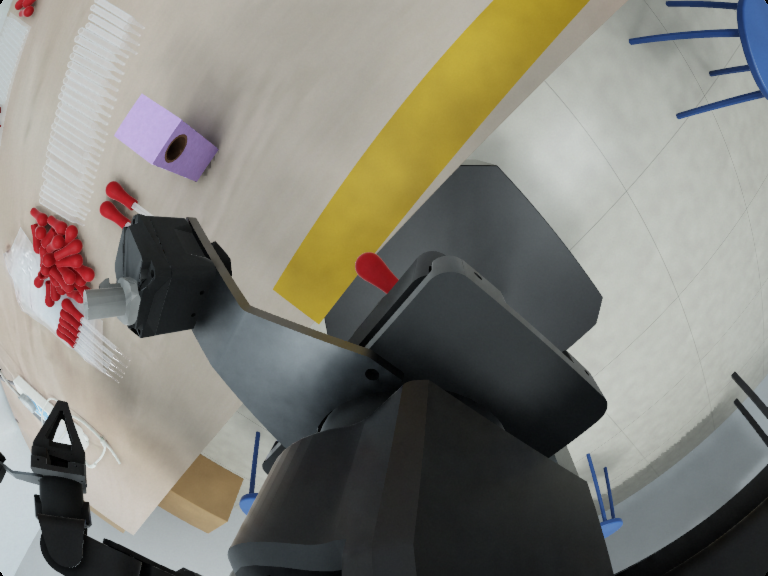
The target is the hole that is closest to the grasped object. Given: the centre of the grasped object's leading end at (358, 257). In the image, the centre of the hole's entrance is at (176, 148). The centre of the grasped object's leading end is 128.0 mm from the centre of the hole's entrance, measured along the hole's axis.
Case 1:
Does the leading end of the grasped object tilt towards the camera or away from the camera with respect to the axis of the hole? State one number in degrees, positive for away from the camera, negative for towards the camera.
18
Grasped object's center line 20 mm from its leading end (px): (385, 280)
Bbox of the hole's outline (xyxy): [166, 136, 185, 160]
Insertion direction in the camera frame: [-0.80, -0.56, -0.23]
